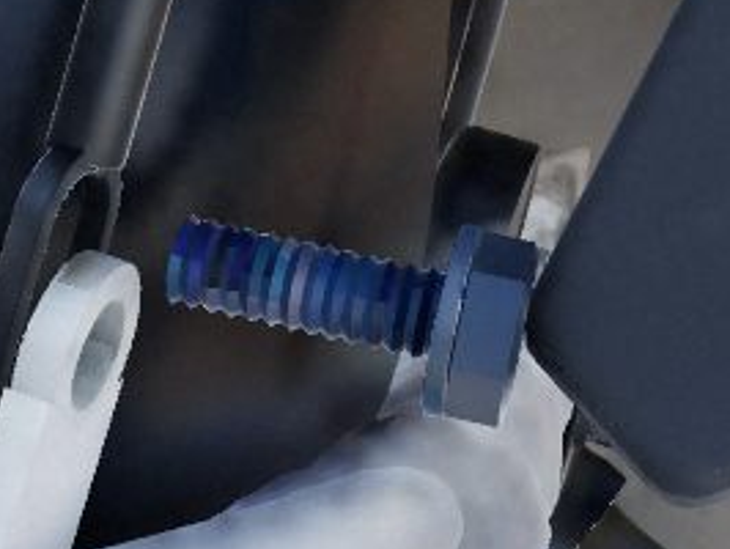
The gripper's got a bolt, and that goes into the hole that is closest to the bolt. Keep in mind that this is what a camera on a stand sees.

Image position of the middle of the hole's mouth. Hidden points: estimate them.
[99, 355]
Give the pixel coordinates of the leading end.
[182, 258]
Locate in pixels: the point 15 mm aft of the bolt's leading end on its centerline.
[411, 310]
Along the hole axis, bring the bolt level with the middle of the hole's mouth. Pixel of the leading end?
[143, 246]
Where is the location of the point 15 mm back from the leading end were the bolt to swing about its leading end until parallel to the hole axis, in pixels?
[406, 327]
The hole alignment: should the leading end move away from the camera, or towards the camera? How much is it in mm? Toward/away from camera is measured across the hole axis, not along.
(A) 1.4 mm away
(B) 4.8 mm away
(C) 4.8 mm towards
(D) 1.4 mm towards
D
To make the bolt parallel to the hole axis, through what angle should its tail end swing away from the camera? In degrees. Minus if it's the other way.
-1
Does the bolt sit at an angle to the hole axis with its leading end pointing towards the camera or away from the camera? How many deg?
1 degree towards
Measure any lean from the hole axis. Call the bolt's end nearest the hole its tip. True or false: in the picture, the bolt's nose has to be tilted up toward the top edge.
True
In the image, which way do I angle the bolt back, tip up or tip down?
Tip up
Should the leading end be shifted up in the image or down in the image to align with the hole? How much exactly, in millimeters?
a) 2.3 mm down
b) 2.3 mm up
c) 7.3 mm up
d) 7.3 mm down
d
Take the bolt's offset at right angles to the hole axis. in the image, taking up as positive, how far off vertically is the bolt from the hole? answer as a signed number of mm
+7.3 mm
